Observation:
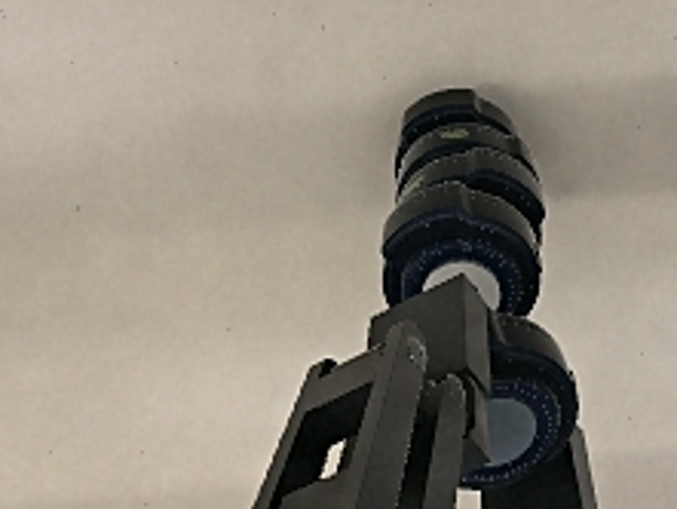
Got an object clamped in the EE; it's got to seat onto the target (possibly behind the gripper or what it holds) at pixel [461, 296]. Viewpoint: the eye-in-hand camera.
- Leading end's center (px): (478, 378)
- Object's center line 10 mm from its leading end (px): (488, 419)
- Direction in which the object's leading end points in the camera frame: [-0.17, -0.41, 0.90]
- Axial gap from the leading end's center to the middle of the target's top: 14.8 mm
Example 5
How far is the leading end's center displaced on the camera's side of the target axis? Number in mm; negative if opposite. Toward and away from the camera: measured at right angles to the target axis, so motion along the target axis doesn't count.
-6.3
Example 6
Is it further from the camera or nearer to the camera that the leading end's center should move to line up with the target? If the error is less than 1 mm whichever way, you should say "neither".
Nearer
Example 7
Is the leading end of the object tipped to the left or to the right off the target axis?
Left
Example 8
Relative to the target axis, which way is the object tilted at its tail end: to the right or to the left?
Right
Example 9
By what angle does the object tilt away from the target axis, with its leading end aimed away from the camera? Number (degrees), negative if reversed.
1
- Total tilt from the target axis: 8°
